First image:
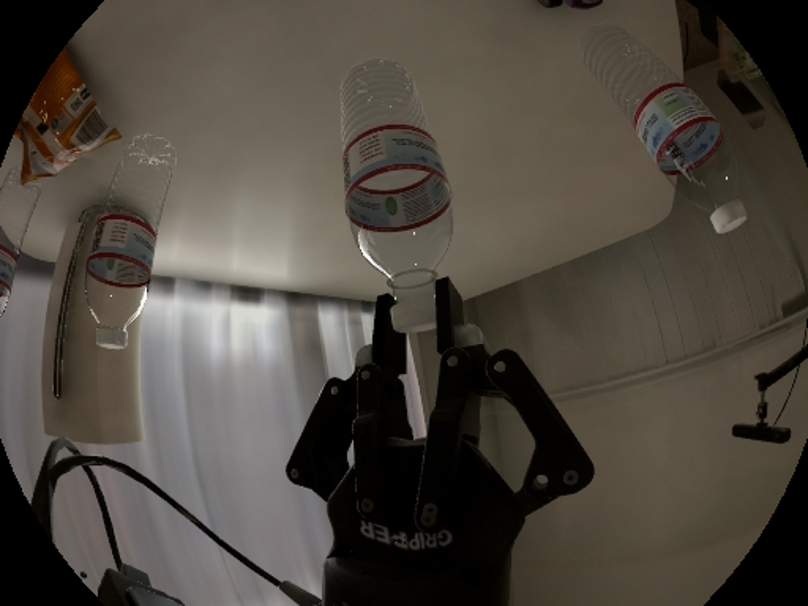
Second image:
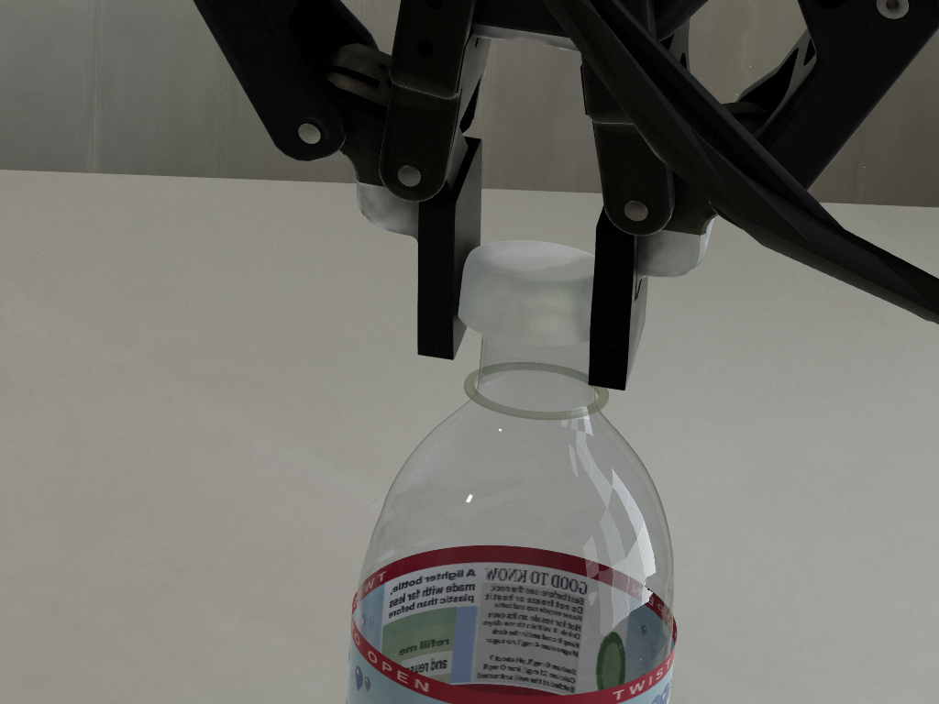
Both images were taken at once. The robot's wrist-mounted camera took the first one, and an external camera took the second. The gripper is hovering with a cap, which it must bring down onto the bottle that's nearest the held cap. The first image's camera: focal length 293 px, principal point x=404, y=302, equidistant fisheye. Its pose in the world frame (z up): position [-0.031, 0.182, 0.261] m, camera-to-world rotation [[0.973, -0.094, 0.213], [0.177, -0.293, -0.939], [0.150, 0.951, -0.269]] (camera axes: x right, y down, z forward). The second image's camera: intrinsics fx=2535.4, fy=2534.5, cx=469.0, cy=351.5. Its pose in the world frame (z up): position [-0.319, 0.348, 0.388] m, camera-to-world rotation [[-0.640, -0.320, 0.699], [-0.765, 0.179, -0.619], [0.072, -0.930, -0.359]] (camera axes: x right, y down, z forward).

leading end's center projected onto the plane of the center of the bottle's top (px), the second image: x=529, y=342
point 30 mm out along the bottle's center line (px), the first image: x=425, y=355
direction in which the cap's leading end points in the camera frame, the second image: [-0.09, 0.93, 0.35]

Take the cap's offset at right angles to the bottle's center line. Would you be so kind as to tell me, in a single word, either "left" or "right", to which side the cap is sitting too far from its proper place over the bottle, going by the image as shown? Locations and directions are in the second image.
left

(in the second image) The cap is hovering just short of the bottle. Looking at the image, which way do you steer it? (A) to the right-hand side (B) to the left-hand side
A
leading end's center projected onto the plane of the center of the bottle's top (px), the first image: x=416, y=296
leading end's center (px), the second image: x=531, y=319
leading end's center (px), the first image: x=417, y=305
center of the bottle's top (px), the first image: x=415, y=298
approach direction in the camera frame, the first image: [-0.15, -0.95, 0.27]

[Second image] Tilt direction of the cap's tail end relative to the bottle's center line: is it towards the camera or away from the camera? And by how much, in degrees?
1° away
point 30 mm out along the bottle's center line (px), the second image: x=554, y=188

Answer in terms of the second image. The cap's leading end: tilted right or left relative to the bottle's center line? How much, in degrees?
1° left
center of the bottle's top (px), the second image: x=540, y=339
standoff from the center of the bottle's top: 0.0046 m

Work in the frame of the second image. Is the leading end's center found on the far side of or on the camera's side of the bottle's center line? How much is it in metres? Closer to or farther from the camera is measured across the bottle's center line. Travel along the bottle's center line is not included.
0.0024 m to the camera's side

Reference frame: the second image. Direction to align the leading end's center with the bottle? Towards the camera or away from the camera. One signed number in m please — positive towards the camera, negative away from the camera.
-0.0024
